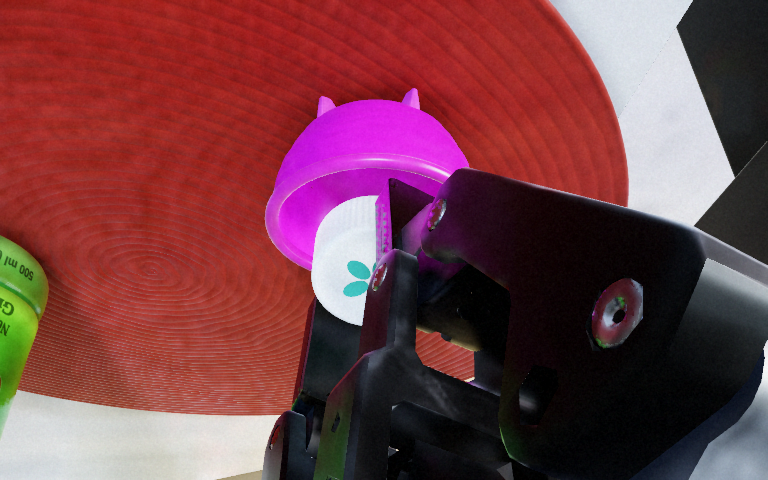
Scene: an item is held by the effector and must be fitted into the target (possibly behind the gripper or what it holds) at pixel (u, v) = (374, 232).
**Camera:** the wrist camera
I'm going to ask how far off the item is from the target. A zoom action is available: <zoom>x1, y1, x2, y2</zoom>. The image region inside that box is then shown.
<zoom>170, 10, 610, 450</zoom>
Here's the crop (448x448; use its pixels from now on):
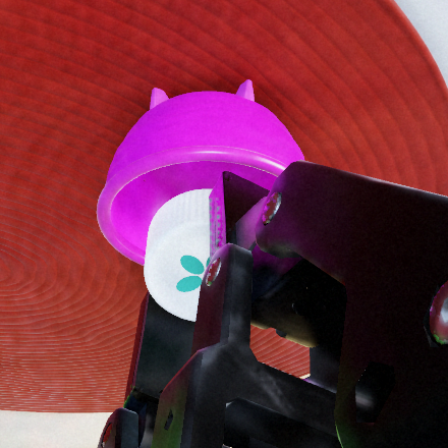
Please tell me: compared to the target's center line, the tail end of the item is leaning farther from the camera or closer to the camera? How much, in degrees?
Closer, 24°
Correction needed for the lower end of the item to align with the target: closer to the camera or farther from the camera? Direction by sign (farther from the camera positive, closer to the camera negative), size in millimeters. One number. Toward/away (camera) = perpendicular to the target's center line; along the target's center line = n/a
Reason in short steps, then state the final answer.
Leading end at (206, 238), target at (208, 226)
Gap along the axis ≈ 8.0 mm
Pushed straight in, it lands at (207, 212)
Its miss has a component of 13.5 px closer to the camera
Scale that way ≈ 2.15 px/mm
Offset = 13.5 / 2.15 = 6.3 mm
Answer: +6.3
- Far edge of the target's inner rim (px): (207, 275)
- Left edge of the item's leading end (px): (147, 238)
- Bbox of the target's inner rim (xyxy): [107, 163, 309, 275]
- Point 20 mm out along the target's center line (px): (207, 292)
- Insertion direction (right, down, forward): [0.00, -0.84, 0.55]
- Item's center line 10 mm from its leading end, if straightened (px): (206, 273)
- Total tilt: 24°
